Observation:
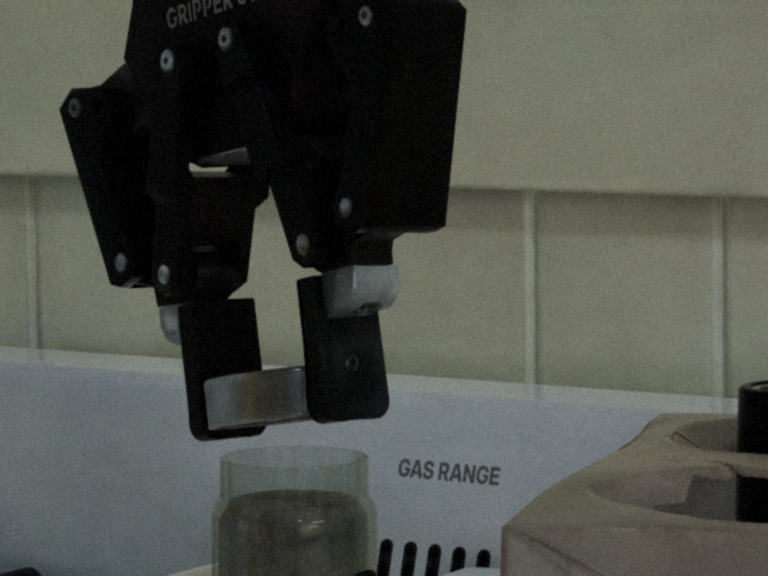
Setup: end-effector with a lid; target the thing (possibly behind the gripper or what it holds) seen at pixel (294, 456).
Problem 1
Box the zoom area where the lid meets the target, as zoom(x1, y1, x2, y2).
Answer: zoom(120, 266, 430, 576)
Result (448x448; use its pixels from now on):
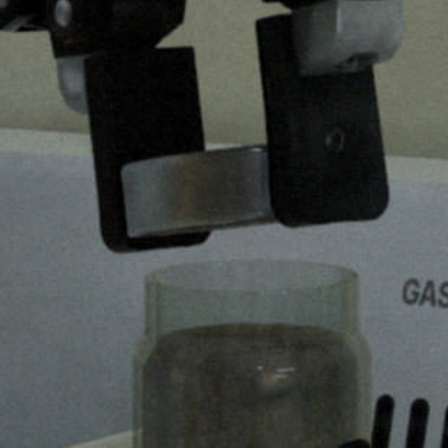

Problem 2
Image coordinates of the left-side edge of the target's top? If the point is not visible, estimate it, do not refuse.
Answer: [143, 276]

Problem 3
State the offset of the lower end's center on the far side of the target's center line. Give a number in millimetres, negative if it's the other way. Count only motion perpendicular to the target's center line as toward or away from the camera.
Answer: 0

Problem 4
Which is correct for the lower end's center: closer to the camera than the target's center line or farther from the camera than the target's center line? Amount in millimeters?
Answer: 0 mm

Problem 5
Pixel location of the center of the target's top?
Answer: [251, 275]

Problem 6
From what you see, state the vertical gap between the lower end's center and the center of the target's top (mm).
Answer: 9 mm

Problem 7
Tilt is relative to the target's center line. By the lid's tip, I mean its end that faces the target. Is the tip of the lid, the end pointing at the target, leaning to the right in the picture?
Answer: Yes

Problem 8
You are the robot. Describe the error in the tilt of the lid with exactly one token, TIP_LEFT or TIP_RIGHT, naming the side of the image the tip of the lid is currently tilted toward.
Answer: TIP_RIGHT

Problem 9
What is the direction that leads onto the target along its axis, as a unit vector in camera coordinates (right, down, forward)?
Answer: [0.00, 1.00, 0.09]

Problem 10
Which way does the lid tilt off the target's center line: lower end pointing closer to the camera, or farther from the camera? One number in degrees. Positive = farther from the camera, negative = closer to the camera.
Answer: -10

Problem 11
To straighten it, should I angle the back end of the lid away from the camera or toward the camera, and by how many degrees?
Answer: Toward the camera, 10 degrees

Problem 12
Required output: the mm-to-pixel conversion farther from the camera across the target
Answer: 0.8

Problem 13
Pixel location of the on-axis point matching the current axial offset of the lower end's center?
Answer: [251, 223]

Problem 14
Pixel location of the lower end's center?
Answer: [251, 223]

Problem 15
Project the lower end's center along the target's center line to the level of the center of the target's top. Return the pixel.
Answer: [251, 274]

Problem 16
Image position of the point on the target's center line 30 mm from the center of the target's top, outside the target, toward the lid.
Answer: [250, 109]

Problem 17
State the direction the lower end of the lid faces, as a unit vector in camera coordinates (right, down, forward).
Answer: [0.12, 0.99, -0.08]

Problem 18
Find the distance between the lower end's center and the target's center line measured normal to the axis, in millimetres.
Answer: 0 mm
